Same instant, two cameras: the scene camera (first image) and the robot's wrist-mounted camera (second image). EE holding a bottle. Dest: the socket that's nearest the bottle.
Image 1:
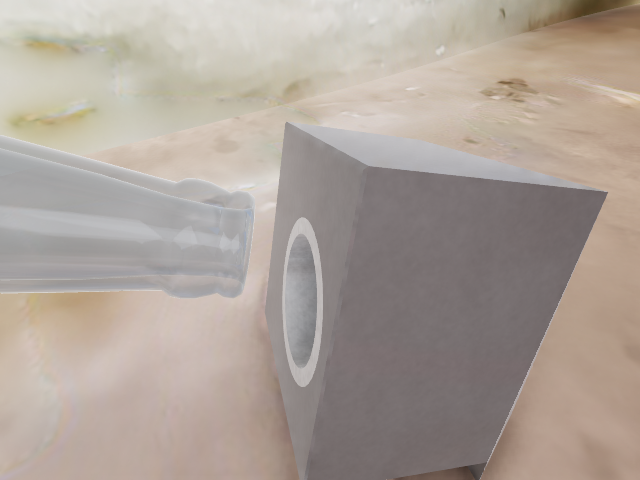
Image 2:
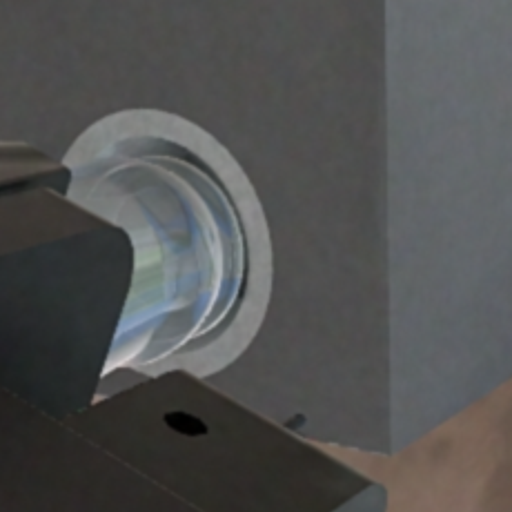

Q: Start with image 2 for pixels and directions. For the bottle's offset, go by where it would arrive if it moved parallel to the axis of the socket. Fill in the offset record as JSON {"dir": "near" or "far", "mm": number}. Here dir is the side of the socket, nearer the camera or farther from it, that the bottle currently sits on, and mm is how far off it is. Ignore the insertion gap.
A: {"dir": "near", "mm": 13.8}
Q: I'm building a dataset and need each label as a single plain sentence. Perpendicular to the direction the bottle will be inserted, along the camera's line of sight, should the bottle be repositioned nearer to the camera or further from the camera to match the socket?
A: It should be repositioned further from the camera.
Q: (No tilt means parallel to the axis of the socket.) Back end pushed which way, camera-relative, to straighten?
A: Away from the camera.
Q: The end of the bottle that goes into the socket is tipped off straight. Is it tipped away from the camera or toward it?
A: away
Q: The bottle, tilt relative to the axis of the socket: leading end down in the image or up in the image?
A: down
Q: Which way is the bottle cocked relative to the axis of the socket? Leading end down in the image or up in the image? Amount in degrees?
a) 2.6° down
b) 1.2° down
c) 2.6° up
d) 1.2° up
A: a
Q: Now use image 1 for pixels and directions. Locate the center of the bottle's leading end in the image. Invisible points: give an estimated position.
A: (248, 245)
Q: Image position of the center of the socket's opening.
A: (298, 299)
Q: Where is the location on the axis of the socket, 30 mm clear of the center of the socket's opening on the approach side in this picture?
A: (178, 300)
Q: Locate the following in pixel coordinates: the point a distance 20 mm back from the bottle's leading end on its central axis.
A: (165, 235)
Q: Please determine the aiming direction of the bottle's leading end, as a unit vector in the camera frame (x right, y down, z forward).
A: [0.96, 0.13, 0.25]
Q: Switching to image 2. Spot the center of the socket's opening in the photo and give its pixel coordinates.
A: (155, 246)
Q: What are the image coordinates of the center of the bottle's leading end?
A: (170, 246)
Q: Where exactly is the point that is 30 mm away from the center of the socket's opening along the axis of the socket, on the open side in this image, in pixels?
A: (31, 292)
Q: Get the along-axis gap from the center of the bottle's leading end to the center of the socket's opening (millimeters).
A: 13.7
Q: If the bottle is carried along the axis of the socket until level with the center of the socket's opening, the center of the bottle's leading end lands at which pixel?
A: (223, 226)
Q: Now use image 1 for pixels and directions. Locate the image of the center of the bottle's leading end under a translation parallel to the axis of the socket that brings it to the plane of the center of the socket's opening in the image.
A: (301, 247)
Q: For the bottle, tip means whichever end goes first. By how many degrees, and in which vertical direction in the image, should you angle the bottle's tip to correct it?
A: 5.4° up
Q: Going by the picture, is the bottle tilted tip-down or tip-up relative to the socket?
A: tip-down
